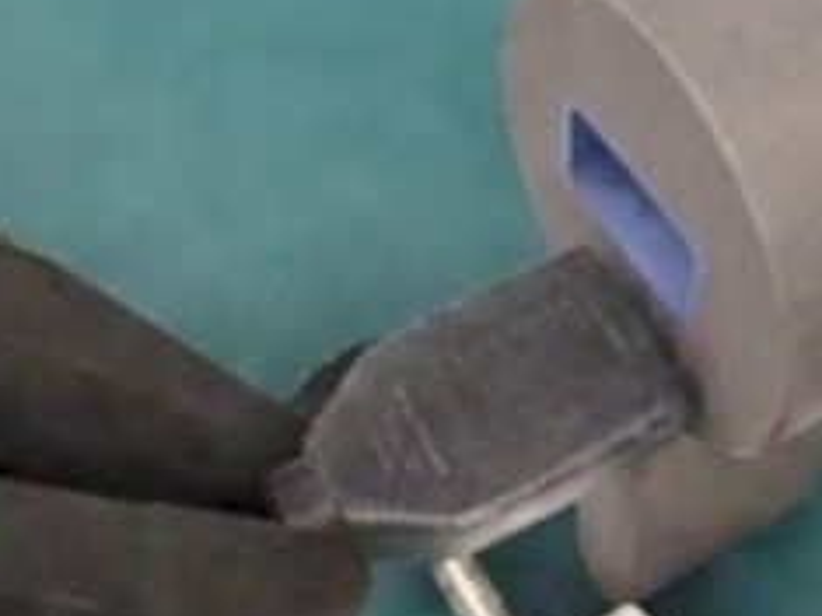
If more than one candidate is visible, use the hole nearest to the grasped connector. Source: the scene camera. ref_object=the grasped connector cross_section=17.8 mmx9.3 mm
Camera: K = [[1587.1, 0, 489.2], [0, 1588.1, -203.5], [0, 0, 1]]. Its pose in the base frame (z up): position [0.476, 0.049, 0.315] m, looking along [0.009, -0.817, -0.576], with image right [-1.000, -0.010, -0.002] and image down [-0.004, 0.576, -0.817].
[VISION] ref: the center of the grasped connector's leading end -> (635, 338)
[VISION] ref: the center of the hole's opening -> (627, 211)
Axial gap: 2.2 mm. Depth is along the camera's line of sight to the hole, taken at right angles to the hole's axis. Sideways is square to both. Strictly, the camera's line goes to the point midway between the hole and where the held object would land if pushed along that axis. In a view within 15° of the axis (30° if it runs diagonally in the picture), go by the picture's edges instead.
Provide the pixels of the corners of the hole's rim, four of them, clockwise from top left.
(571, 100), (696, 249), (686, 328), (566, 179)
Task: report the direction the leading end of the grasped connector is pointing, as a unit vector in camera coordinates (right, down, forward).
[0.87, -0.30, 0.40]
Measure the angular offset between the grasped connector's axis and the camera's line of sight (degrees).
69°
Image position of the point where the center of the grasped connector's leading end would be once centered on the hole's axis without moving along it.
(606, 221)
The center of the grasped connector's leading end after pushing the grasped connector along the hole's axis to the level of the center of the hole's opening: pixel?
(655, 327)
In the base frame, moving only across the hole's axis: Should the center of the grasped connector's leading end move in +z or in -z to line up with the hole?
+z
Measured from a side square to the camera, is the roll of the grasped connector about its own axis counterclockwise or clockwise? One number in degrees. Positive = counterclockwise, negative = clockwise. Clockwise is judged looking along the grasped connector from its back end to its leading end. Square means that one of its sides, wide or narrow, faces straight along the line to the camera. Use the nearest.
19
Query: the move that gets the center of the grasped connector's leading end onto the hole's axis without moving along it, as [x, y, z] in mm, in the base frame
[2.7, -4.5, 10.2]
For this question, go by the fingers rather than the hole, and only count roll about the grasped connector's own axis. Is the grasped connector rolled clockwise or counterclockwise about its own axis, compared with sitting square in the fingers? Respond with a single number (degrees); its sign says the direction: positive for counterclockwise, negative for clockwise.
-16
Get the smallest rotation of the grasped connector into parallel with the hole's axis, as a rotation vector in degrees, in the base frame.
[0, -1, 1]
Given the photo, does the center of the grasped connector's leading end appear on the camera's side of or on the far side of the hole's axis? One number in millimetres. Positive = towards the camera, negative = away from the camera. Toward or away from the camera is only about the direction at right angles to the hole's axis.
-5.9
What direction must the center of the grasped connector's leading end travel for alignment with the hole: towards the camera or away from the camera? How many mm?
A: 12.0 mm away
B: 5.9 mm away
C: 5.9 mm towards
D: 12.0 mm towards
C
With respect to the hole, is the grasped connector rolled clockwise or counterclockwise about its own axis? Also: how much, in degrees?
clockwise, 9°
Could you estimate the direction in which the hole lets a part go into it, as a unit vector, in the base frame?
[-0.86, -0.51, 0.00]
